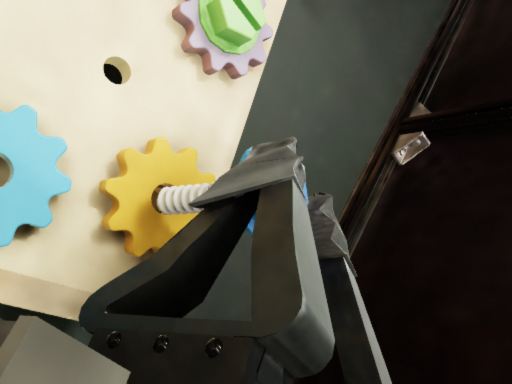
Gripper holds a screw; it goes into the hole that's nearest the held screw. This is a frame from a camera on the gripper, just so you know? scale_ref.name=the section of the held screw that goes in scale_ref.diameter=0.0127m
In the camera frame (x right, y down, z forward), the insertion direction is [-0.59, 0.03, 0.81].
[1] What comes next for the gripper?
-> Tilt the screw's rear end 23 degrees towards the camera, pivoting on its leading end. Move the screw 4.0 mm away from the camera. Then push it straight in.
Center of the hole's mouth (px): (166, 199)
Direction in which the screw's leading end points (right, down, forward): [-0.86, 0.07, 0.50]
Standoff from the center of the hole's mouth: 7.1 mm
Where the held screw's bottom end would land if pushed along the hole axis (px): (157, 199)
